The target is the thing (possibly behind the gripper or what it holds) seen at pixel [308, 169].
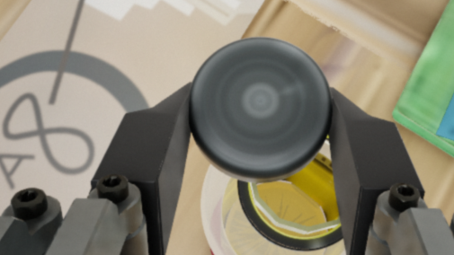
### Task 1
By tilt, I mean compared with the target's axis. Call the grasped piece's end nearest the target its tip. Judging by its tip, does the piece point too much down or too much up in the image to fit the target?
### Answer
up

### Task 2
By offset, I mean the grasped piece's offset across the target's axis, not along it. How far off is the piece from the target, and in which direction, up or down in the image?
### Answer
16 mm up

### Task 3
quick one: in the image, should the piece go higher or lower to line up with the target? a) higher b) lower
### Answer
b

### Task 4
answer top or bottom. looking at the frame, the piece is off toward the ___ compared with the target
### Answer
top

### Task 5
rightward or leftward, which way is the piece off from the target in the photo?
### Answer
leftward

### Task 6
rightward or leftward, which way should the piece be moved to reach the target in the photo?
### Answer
rightward
